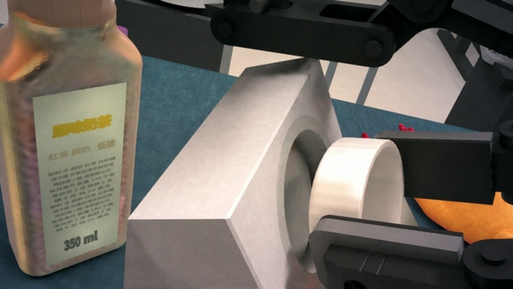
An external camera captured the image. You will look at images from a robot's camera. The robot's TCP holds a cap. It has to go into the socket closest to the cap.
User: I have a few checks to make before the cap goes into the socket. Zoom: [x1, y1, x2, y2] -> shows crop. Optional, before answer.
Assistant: [190, 9, 470, 289]
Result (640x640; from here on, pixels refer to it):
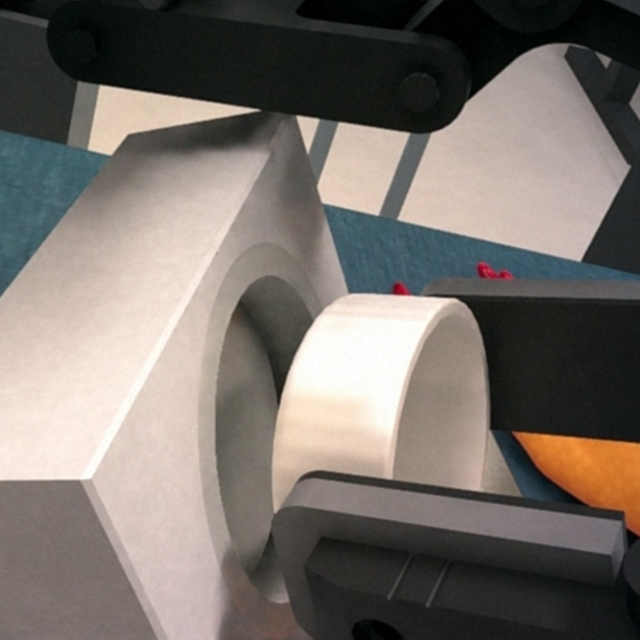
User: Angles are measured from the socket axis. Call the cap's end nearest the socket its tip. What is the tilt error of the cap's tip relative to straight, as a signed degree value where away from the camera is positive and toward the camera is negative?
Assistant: +4.5°
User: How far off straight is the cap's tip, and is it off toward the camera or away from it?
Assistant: 4.5°, away from the camera
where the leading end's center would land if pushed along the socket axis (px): (294, 438)
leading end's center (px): (334, 437)
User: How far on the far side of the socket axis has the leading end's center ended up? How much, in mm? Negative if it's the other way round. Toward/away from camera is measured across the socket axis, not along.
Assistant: +4.1
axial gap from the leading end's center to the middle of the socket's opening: 5.9 mm
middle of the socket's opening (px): (283, 436)
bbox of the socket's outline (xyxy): [214, 275, 336, 603]
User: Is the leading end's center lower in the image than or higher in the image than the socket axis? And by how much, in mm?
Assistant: 0.4 mm lower
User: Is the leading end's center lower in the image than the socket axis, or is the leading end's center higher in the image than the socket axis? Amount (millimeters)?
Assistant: 0.4 mm lower
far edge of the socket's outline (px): (336, 434)
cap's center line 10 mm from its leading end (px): (403, 448)
